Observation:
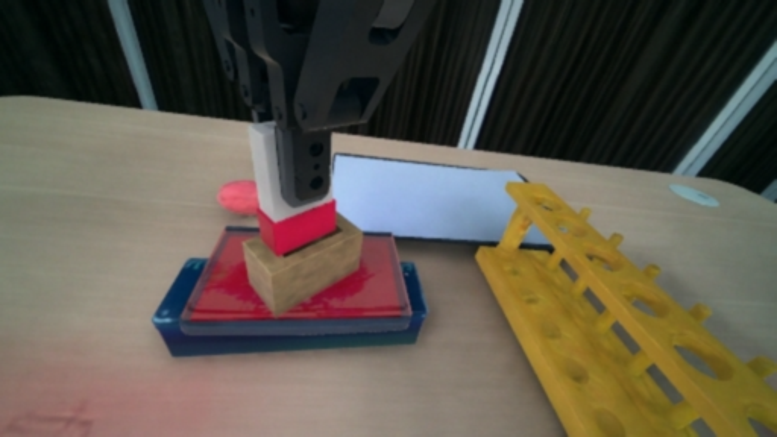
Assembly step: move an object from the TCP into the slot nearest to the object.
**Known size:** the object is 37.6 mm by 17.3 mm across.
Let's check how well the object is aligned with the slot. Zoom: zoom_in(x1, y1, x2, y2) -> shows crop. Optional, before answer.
zoom_in(210, 120, 400, 310)
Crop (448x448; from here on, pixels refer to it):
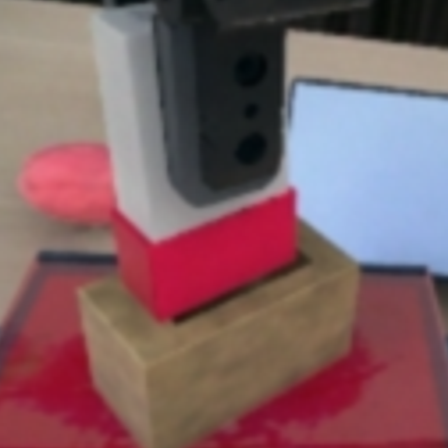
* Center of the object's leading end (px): x=212, y=271
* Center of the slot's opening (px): x=228, y=271
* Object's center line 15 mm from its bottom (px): x=209, y=221
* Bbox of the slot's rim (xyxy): [133, 226, 314, 325]
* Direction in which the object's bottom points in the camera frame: [-0.12, 0.80, 0.59]
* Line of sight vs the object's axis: 50°
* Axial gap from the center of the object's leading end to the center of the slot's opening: 2 mm
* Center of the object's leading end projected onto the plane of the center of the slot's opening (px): x=213, y=277
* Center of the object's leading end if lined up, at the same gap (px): x=228, y=265
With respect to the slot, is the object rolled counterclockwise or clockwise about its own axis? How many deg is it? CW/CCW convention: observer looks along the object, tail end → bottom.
0°
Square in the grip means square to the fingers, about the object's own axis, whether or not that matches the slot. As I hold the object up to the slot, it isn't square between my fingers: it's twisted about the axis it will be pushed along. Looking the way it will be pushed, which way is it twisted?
Counterclockwise
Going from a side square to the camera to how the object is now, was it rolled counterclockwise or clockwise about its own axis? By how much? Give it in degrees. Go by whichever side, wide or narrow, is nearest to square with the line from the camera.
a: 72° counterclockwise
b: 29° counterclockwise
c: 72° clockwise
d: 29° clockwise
b
